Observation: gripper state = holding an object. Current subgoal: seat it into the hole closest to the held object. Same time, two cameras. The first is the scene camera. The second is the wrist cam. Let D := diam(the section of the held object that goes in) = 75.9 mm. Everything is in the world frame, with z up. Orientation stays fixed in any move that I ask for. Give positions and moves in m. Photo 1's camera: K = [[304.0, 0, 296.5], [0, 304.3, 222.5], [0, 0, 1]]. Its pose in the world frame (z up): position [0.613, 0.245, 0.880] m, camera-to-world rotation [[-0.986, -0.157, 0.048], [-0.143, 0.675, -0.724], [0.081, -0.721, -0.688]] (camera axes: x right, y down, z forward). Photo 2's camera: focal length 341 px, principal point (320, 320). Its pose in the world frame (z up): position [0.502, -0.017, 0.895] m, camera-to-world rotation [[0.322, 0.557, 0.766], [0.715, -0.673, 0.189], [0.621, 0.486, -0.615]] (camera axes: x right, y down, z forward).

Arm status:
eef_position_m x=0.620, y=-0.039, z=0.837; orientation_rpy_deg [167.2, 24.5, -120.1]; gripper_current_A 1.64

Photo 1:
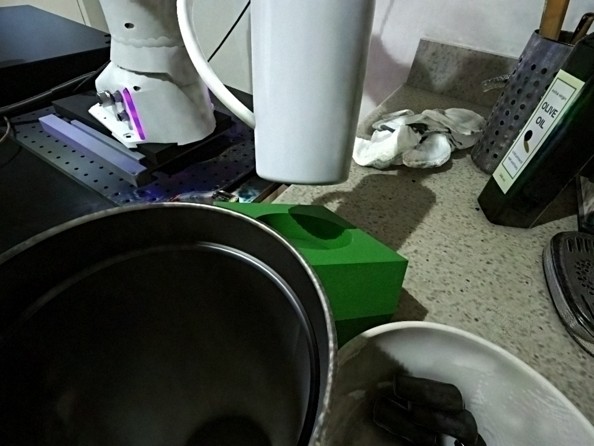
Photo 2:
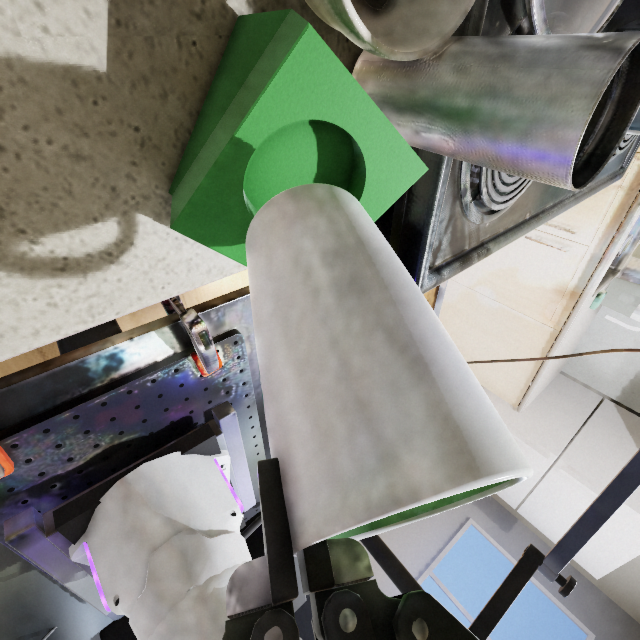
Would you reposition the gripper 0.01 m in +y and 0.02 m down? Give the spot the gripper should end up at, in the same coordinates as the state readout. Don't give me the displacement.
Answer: x=0.620, y=-0.029, z=0.817
